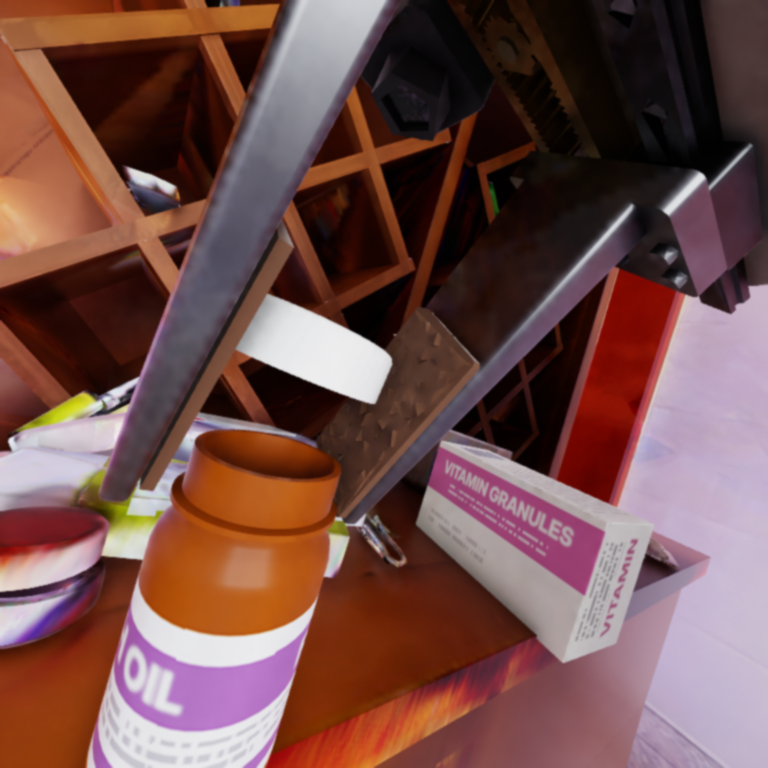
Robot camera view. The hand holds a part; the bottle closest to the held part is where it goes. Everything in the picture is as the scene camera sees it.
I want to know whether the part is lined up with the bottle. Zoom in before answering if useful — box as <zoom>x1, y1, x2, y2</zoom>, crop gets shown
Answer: <zoom>140, 270, 410, 540</zoom>
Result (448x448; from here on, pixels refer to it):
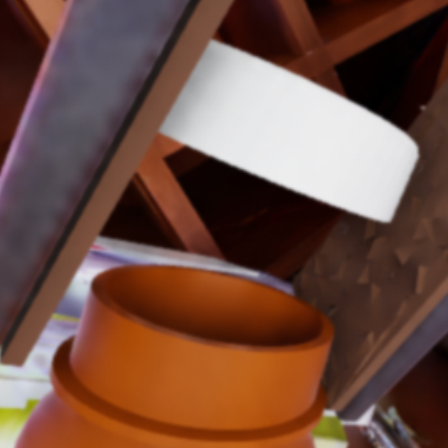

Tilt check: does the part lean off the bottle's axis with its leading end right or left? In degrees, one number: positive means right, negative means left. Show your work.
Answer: Leading end at x=262, y=167
10 mm back along its center line: x=292, y=97
If it were straight, that would be at x=283, y=94
The difference has a component of 9.3 px right
At about 7.8 px/mm, that's 9.3 / 7.8 = 1.2 mm
Its top leans asin(1.2 / 10) = 7° that way, so its leading end points left
Final answer: -7

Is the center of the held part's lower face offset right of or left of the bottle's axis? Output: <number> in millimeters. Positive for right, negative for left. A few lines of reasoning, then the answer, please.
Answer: Leading end at x=262, y=167, bottle at x=221, y=302
Gap along the axis ≈ 18.7 mm
Pushed straight on, it lands at x=222, y=302
Its miss has a component of 1.3 px right
Scale that way ≈ 7.8 px/mm
Offset = 1.3 / 7.8 = 0.2 mm
Final answer: 0.2
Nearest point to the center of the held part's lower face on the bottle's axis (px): x=261, y=166
